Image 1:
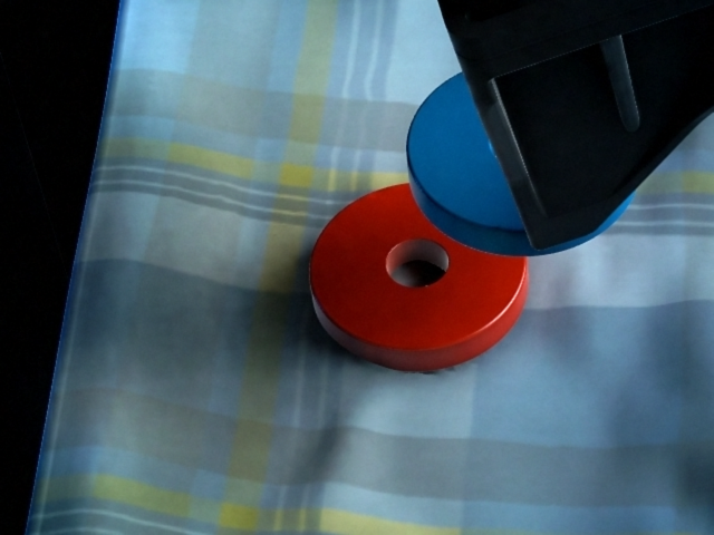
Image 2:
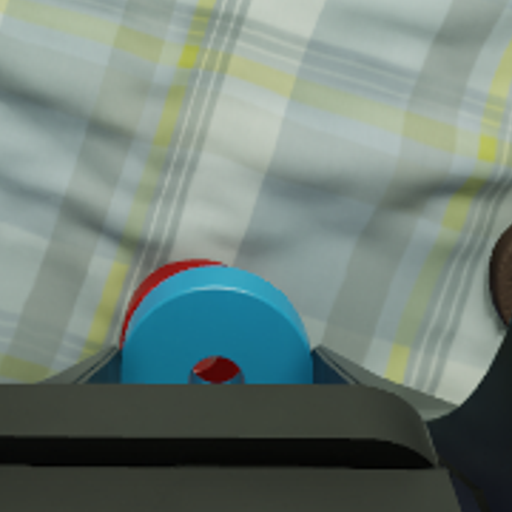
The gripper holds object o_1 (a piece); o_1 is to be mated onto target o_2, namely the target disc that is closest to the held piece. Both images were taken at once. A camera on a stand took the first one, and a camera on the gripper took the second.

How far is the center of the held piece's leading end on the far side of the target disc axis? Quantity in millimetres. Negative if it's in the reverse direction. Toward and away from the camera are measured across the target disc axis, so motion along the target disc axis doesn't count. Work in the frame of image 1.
-3.0

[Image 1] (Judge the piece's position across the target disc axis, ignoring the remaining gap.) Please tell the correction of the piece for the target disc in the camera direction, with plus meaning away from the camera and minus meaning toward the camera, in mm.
+3.0 mm

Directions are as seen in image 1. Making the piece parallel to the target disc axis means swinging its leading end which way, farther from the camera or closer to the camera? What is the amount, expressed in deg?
0.8° closer
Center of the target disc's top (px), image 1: (417, 262)
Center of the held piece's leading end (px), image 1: (523, 168)
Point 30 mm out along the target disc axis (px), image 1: (405, 165)
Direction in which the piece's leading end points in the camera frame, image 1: [0.08, 0.62, 0.78]
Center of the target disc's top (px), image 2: (196, 349)
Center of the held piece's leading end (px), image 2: (216, 356)
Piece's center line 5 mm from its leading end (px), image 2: (216, 373)
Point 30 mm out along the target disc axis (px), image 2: (191, 447)
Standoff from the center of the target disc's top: 29.4 mm
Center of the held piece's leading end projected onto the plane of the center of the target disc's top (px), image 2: (217, 276)
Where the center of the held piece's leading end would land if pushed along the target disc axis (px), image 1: (529, 263)
